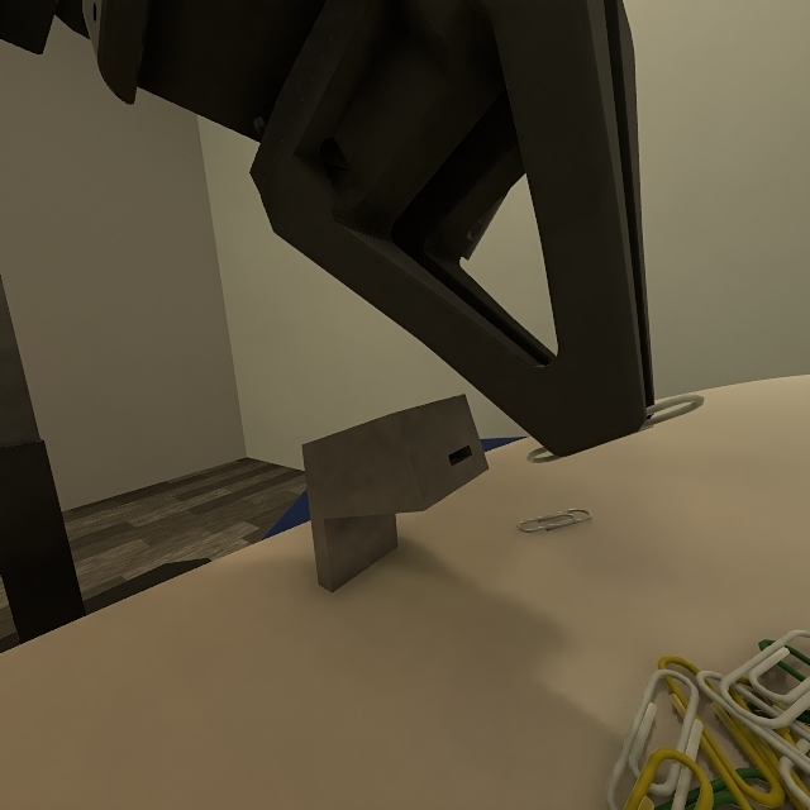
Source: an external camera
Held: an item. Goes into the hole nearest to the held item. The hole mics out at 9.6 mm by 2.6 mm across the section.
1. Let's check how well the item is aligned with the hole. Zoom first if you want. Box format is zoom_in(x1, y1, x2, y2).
zoom_in(370, 270, 780, 680)
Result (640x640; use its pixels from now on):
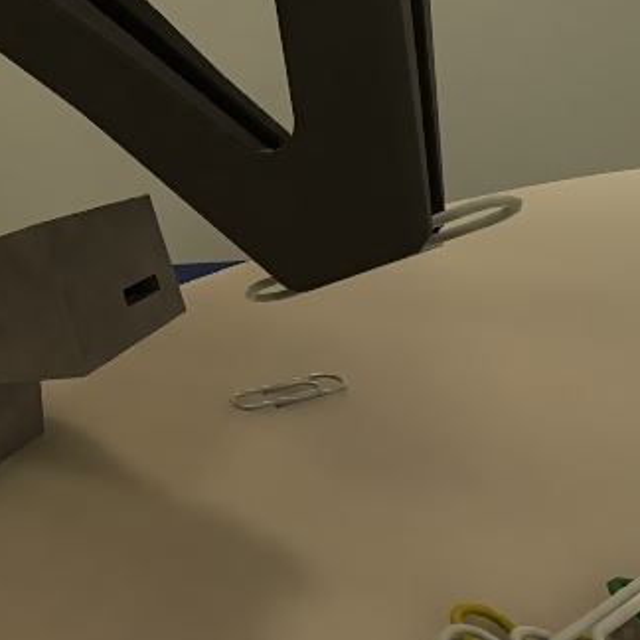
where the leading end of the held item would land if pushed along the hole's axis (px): (146, 315)
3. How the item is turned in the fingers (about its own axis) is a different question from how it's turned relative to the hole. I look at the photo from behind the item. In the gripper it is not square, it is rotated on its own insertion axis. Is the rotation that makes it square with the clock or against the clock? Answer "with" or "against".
against
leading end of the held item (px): (248, 299)
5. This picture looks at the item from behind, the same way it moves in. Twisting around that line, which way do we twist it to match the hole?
Counterclockwise.
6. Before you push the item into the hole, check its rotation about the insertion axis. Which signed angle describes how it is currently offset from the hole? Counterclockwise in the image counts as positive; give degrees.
-25°
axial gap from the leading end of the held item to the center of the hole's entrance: 15.8 mm
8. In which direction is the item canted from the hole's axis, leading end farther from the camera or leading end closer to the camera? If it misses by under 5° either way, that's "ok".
ok
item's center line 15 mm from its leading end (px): (368, 256)
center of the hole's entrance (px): (142, 289)
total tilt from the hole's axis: 10°
